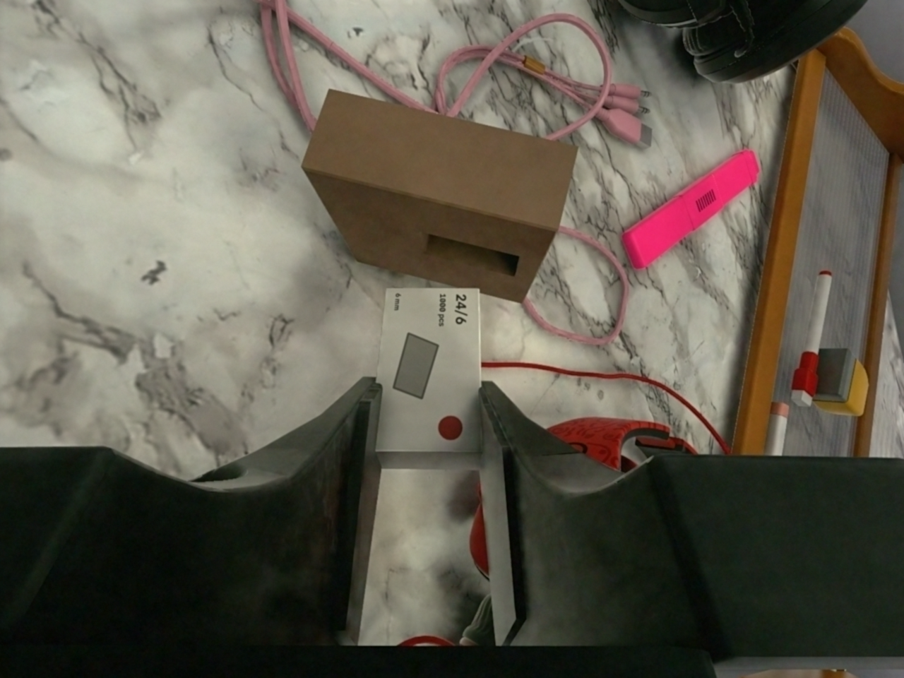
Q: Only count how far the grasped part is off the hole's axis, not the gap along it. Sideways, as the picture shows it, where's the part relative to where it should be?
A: Too far left
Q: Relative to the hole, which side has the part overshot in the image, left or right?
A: Left
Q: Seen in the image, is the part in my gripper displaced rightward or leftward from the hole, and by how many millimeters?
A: Leftward, 7.4 mm
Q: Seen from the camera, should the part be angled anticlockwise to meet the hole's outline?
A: No
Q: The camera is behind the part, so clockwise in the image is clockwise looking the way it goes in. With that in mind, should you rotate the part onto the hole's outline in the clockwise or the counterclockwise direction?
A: Rotate it in the clockwise direction.
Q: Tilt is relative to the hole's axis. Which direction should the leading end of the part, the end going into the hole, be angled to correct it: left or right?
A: right
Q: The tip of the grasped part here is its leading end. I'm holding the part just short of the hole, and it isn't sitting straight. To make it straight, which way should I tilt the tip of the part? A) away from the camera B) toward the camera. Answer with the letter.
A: B
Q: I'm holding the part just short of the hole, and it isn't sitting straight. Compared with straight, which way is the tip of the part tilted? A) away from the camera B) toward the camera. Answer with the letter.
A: A
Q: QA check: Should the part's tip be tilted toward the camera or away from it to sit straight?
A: The tip should be tilted 22.6° toward the camera.
